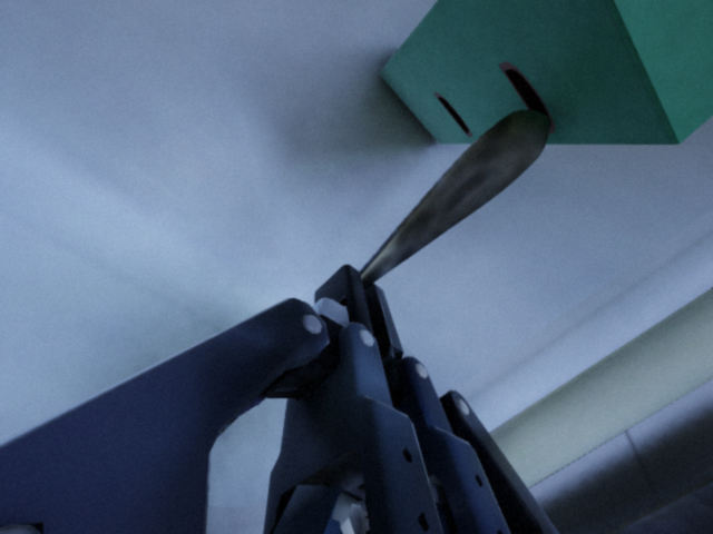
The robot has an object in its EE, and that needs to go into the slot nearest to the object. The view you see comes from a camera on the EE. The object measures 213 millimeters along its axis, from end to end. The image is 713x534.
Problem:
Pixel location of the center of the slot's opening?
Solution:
(531, 99)
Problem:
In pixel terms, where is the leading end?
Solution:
(546, 117)
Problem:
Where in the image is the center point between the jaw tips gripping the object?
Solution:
(347, 289)
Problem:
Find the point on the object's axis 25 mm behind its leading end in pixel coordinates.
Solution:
(483, 173)
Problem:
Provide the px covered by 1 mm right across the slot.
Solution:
3.0
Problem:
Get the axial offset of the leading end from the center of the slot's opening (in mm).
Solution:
2.1
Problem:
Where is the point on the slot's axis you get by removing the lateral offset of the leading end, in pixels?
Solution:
(526, 104)
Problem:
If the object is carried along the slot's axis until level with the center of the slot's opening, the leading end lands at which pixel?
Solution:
(552, 112)
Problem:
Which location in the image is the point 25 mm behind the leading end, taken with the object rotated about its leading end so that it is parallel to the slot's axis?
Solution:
(488, 176)
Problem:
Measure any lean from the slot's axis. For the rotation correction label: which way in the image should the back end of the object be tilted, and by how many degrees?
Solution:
Right, 5°
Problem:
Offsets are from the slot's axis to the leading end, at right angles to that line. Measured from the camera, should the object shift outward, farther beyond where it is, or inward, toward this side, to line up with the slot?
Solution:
Outward
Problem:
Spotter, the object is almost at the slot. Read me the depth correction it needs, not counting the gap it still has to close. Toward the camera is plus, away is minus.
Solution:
-2.1 mm
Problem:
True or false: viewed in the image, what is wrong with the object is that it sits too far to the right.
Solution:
True
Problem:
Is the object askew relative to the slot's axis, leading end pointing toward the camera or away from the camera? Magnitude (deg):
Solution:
4° toward
